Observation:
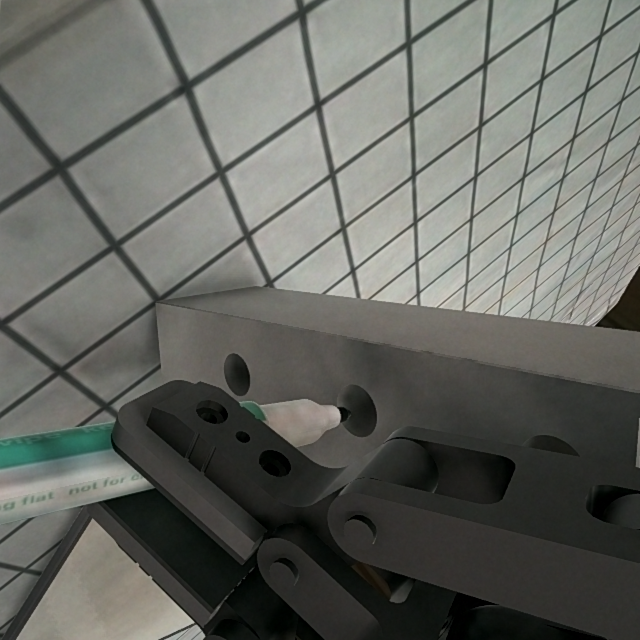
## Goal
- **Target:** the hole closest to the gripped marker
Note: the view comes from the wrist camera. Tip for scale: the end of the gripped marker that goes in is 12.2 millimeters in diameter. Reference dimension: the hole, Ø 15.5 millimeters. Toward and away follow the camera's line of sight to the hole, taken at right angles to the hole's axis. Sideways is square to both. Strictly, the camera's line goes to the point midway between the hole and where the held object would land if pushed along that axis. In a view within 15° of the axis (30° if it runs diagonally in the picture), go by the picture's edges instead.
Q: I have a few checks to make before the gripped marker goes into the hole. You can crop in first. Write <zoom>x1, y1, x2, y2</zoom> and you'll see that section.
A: <zoom>260, 320, 440, 500</zoom>
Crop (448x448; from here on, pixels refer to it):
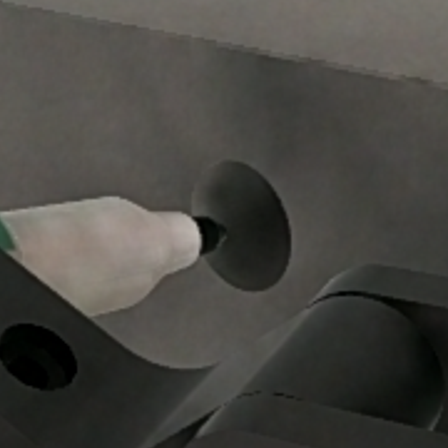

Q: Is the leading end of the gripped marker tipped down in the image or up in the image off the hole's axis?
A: Down

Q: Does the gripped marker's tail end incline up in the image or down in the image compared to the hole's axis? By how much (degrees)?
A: Up, 7°

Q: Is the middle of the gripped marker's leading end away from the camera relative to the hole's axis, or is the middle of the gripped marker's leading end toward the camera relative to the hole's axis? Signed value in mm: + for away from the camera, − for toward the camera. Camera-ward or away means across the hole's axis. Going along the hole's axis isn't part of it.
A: 2
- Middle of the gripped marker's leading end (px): (223, 230)
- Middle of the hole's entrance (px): (239, 226)
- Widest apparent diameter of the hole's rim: 137 px
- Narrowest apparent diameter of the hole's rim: 93 px
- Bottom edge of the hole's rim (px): (264, 290)
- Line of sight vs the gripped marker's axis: 45°
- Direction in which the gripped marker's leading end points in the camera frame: [0.73, -0.03, 0.68]
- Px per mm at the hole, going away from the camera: 6.0
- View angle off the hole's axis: 46°
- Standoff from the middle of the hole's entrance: 0 mm
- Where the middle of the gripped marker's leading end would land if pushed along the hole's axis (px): (226, 229)
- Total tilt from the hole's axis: 8°
